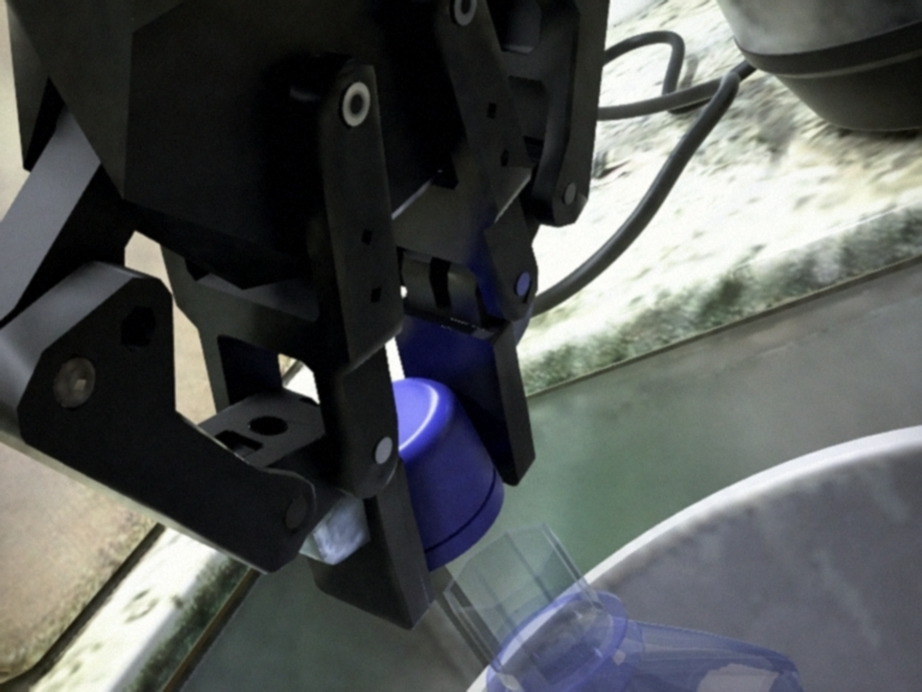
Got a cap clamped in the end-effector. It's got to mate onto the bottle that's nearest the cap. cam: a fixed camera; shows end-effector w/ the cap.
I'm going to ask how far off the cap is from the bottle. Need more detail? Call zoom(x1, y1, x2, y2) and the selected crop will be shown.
zoom(280, 302, 670, 692)
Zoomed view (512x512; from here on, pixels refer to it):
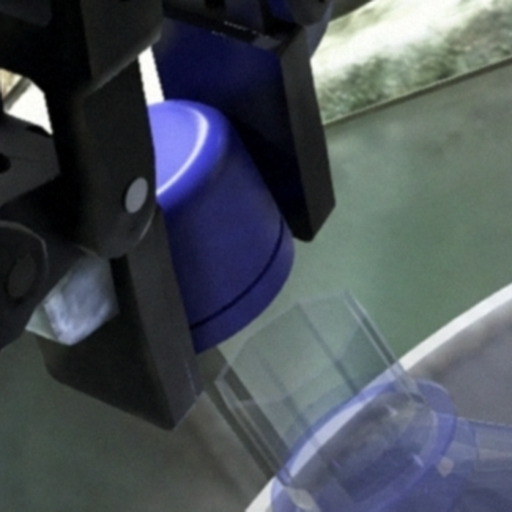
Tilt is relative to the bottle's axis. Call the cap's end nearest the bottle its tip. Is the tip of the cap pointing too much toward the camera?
No
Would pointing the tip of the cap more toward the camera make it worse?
No
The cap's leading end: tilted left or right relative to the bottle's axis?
left
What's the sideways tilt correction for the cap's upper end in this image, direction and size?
Left, 4.8°
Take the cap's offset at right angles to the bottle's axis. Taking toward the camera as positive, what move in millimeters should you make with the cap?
-5.4 mm
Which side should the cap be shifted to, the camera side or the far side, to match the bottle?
The far side, 5.4 mm.
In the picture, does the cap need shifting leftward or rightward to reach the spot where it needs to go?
It needs shifting rightward.
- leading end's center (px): (191, 283)
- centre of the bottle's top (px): (289, 347)
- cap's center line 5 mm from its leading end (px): (176, 257)
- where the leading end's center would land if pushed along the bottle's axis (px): (263, 386)
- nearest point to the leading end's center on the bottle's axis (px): (219, 245)
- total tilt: 12.4 degrees
